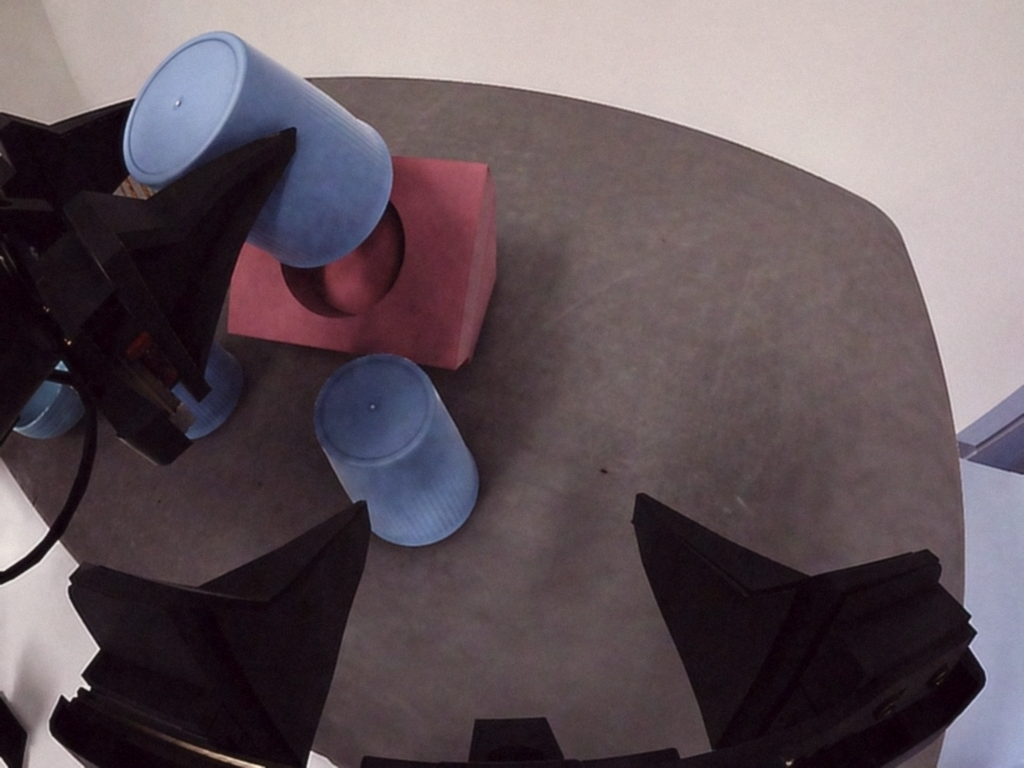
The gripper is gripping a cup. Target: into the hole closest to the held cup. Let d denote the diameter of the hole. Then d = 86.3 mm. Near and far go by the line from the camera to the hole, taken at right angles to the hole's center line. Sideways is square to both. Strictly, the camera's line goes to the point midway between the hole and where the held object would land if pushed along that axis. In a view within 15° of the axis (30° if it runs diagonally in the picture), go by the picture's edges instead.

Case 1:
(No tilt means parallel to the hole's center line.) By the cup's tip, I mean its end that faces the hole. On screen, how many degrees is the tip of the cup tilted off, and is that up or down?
5°, down
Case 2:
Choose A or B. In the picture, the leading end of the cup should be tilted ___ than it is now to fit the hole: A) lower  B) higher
B
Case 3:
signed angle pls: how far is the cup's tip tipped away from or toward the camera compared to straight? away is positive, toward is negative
-3°
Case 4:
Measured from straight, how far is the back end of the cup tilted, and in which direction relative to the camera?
3°, away from the camera
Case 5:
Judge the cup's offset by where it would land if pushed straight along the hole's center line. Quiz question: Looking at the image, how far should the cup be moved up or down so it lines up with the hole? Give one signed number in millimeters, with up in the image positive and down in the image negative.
-29 mm
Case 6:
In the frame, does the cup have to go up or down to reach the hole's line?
It has to go down in the frame.
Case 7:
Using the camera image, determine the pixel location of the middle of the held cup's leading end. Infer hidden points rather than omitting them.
(317, 189)
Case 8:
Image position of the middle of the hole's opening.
(338, 248)
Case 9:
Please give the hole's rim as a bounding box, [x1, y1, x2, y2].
[280, 180, 404, 317]
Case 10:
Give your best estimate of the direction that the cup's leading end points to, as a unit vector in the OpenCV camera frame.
[0.06, -0.10, 0.99]
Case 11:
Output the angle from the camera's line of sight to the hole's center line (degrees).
25
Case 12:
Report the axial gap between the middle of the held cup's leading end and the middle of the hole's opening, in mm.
46
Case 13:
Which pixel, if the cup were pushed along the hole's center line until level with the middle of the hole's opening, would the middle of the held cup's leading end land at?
(350, 203)
